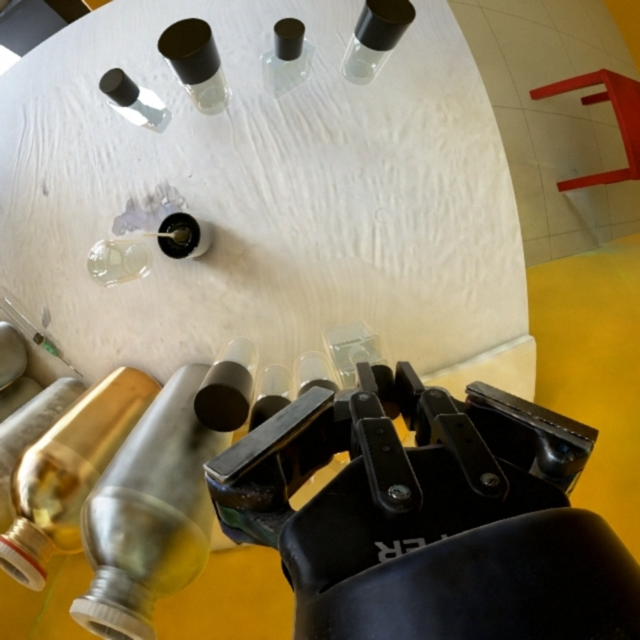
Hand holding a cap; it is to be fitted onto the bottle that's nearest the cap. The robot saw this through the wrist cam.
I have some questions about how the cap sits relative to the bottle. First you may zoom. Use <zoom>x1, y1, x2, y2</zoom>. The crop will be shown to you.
<zoom>300, 330, 400, 430</zoom>
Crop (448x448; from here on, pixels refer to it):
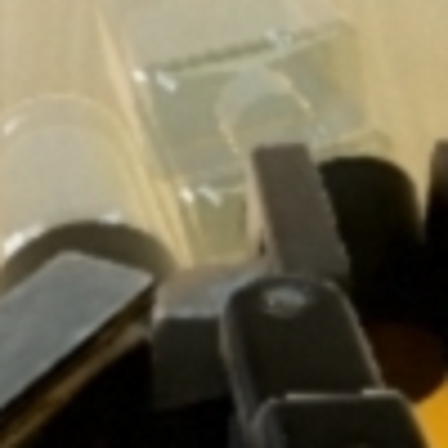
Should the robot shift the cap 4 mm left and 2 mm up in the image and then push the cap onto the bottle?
Not yet. Swing the cap's back end 6° right and 22° up in the image, pivoting on its leading end. Then make that move, and guide it straight on.
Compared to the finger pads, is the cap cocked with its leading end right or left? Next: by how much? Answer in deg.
0°
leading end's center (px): (346, 208)
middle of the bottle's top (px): (274, 133)
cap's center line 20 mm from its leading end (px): (367, 325)
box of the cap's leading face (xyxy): [274, 155, 418, 257]
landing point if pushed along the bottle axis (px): (301, 144)
